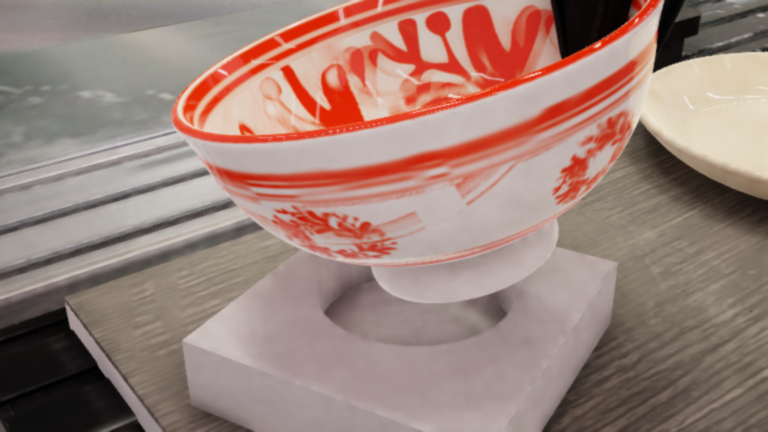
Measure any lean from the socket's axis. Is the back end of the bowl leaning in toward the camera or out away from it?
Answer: away

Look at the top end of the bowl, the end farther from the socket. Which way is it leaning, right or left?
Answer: Left

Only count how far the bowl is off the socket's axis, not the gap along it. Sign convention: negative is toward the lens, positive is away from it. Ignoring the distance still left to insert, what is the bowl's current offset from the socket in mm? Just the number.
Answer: -0.9

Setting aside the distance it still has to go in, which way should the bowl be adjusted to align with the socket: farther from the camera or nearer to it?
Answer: Farther

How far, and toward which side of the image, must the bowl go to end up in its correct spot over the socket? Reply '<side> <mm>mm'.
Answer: left 13.2mm

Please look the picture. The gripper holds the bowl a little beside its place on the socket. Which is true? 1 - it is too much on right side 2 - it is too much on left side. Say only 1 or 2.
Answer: 1

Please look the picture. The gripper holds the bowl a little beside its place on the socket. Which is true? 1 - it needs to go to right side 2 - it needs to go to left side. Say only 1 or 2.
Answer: 2
